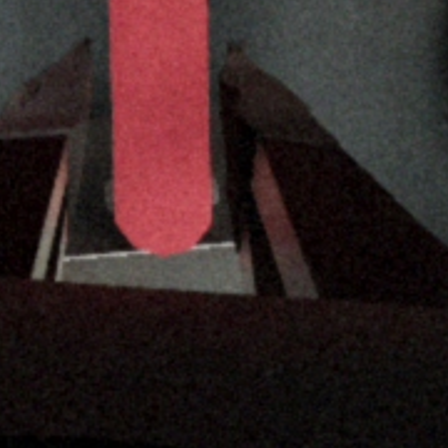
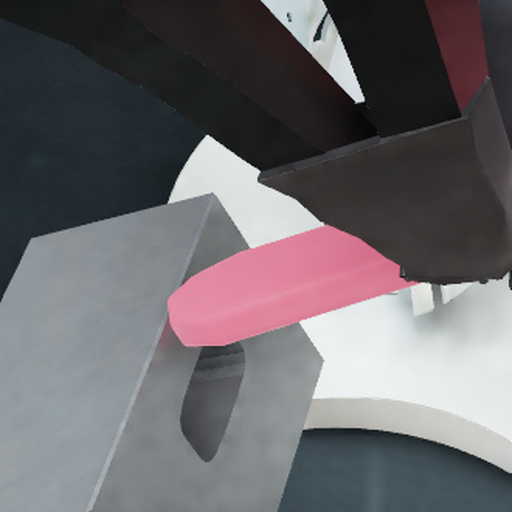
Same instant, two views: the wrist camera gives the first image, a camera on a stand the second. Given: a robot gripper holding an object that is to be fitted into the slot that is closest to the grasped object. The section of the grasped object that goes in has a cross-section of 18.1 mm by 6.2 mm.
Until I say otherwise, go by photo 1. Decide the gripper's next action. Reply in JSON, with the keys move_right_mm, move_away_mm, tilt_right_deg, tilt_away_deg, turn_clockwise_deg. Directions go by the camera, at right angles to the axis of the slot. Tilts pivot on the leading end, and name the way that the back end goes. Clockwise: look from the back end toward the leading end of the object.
{"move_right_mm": 0.0, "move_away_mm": 14.3, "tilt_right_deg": -1, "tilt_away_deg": 4, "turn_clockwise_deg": -9}
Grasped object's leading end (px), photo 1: (160,242)
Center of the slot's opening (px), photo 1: (161,191)
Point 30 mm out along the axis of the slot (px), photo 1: (165,83)
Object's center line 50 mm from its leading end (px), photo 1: (171,62)
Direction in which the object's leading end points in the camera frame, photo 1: [-0.10, 0.57, 0.82]
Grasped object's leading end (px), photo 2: (180,311)
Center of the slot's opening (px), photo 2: (213,389)
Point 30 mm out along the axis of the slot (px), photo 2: (402,358)
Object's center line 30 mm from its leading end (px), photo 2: (363,261)
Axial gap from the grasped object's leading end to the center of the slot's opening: 1.6 mm
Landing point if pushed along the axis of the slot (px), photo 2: (171,313)
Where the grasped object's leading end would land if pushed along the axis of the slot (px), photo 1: (160,247)
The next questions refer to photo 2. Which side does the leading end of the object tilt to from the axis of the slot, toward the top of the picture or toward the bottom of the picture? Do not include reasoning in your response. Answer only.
Down
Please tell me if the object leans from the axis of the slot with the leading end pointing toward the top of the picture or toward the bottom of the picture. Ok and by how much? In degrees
Down, 3.1 deg
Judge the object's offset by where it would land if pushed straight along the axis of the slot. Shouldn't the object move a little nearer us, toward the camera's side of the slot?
No
